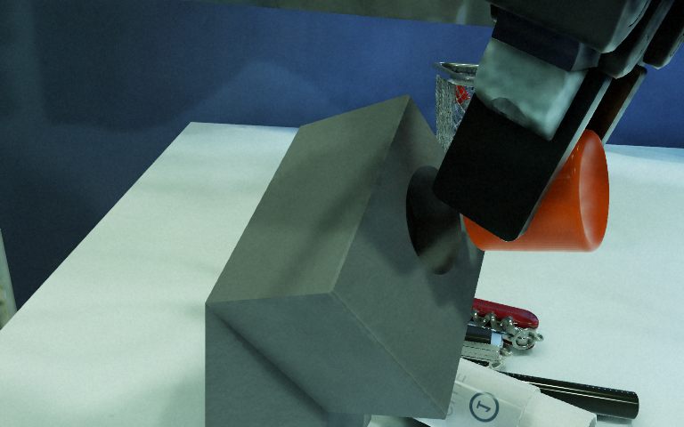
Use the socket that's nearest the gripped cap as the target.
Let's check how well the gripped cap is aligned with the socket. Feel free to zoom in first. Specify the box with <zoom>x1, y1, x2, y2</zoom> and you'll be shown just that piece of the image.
<zoom>350, 0, 680, 330</zoom>
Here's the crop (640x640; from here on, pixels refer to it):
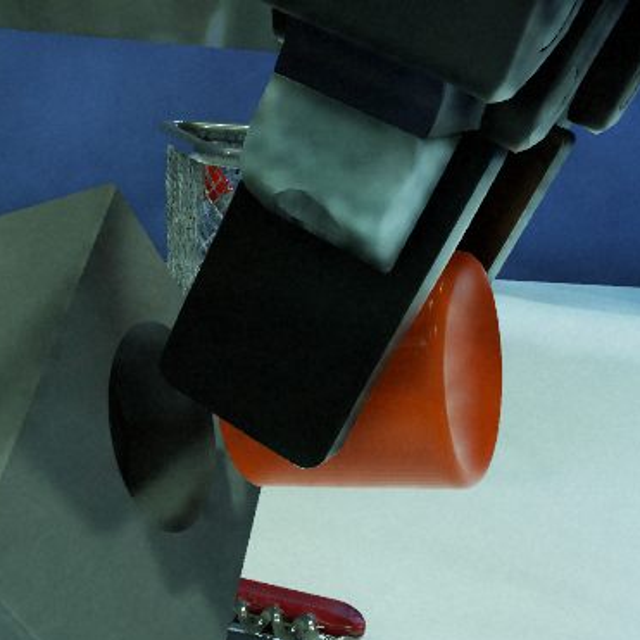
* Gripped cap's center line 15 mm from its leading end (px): (382, 373)
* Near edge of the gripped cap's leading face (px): (212, 382)
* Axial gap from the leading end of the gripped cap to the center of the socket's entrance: 14.8 mm
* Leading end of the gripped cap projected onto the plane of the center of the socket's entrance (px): (156, 394)
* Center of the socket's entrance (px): (165, 425)
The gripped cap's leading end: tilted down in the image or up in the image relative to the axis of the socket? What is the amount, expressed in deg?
8° up
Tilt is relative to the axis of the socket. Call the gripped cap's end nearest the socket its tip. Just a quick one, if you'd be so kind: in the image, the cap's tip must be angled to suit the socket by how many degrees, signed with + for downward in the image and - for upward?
+8°
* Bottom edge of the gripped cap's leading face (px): (265, 485)
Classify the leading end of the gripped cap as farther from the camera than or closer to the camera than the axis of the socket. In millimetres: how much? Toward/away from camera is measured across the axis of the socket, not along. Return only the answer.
0.9 mm closer
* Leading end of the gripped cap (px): (261, 376)
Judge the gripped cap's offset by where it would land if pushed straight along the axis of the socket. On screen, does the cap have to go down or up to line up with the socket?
Down
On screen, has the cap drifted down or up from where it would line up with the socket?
Up
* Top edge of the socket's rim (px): (148, 320)
